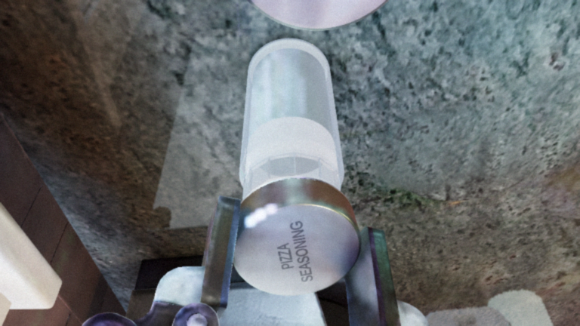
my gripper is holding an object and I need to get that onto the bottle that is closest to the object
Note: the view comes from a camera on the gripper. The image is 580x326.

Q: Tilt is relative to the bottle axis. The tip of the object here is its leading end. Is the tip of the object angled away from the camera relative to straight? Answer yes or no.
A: yes
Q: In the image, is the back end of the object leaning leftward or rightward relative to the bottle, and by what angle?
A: Rightward, 4.6°
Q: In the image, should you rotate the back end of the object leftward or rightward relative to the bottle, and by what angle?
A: Leftward, 4.6°
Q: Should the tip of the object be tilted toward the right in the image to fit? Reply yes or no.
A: yes
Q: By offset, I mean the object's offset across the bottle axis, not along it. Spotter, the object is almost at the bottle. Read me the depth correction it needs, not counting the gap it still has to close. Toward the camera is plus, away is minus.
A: -2.2 mm
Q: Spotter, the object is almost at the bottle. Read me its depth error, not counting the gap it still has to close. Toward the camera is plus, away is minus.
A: +2.2 mm
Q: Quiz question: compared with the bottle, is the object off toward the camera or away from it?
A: Toward it
